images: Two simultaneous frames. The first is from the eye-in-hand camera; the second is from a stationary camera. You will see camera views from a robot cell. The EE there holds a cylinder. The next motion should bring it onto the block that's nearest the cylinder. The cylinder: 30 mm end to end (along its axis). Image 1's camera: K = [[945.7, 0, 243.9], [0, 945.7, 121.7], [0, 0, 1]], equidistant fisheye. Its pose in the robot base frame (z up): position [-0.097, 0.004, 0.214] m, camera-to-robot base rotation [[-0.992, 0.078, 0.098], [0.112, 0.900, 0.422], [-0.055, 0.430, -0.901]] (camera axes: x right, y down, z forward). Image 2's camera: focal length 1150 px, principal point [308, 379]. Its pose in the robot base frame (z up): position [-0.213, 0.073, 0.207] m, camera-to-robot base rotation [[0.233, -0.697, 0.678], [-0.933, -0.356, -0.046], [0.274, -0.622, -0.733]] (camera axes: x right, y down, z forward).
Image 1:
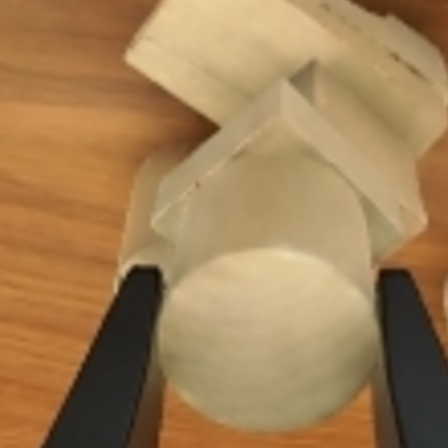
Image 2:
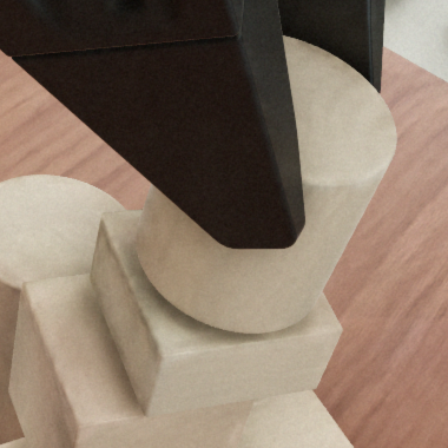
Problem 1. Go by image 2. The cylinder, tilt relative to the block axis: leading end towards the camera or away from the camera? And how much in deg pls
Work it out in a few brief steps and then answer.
Leading end at [230, 258]
30 mm back along its center line: [296, 106]
If it were straight, that would be at [281, 97]
The difference has a component of 2.8 px towards the camera
At about 4.49 px/mm, that's 2.8 / 4.49 = 0.6 mm
Its back end leans asin(0.6 / 30) = 1° that way, so its leading end points away from the camera
So: 1 degree away
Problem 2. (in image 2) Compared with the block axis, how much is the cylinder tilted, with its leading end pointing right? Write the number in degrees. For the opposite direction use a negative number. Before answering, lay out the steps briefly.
Leading end at [230, 258]
30 mm back along its center line: [296, 106]
If it were straight, that would be at [281, 97]
The difference has a component of 16.7 px right
At about 7.7 px/mm, that's 16.7 / 7.7 = 2.2 mm
Its back end leans asin(2.2 / 30) = 4° that way, so its leading end points left
So: -4
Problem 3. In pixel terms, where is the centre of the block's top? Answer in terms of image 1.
[276, 231]
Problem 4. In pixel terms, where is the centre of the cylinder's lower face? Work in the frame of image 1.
[273, 236]
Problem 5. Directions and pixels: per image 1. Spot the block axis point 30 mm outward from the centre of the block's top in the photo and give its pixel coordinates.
[270, 351]
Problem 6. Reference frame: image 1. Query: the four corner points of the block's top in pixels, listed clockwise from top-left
[146, 224], [280, 112], [406, 236], [273, 334]
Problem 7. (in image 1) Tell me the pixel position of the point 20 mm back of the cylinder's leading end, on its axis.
[271, 304]
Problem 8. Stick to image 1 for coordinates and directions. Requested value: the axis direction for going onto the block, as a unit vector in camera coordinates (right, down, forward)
[0.05, -0.43, 0.90]
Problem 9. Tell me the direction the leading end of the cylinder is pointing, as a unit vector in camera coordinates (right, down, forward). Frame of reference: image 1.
[0.05, -0.36, 0.93]
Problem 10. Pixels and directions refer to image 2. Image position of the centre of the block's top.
[222, 269]
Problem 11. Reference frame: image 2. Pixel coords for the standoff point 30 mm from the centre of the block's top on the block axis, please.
[272, 112]
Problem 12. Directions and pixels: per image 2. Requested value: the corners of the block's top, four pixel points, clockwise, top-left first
[99, 210], [274, 196], [345, 330], [161, 356]
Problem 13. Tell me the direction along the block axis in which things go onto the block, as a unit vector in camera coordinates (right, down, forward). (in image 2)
[-0.27, 0.62, 0.73]
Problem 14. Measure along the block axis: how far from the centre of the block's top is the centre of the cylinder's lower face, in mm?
2.4 mm
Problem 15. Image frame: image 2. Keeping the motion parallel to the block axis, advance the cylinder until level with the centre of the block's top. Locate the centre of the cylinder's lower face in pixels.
[226, 269]
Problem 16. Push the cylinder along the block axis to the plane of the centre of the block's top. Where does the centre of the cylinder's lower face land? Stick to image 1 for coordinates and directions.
[274, 228]
